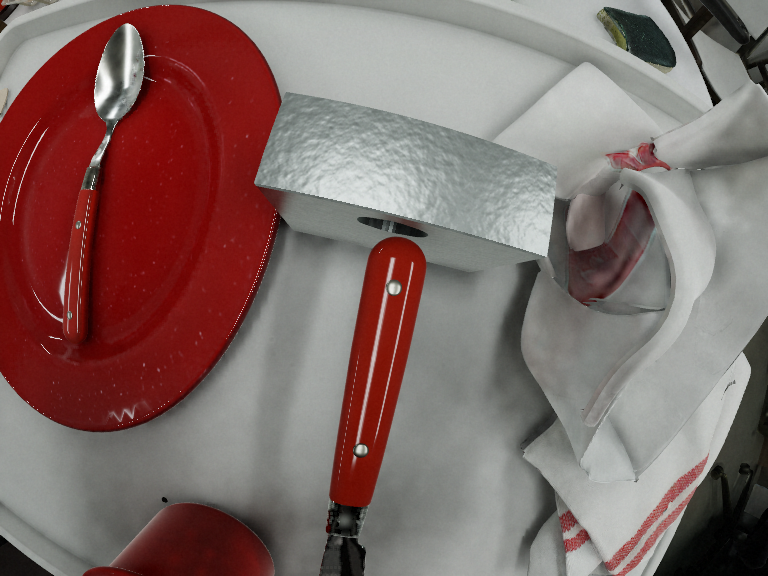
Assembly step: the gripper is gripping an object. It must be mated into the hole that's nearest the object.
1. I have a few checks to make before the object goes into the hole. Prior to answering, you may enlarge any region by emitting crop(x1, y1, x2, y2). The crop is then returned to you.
crop(260, 140, 550, 430)
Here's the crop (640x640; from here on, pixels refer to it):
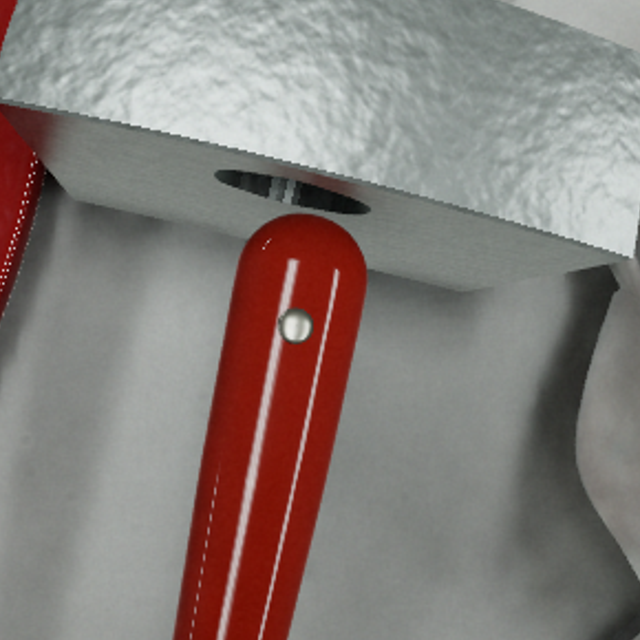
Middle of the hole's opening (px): [292, 193]
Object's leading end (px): [314, 215]
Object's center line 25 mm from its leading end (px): [280, 387]
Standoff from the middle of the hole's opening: 2.5 mm
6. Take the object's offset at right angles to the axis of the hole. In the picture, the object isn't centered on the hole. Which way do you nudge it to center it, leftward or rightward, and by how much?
Leftward, 3.8 mm
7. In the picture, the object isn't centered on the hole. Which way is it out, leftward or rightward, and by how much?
Rightward, 3.8 mm
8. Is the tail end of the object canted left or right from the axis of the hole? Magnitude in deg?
1 degree right
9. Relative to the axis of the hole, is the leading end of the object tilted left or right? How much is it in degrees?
1 degree left
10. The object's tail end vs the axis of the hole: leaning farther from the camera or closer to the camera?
Closer
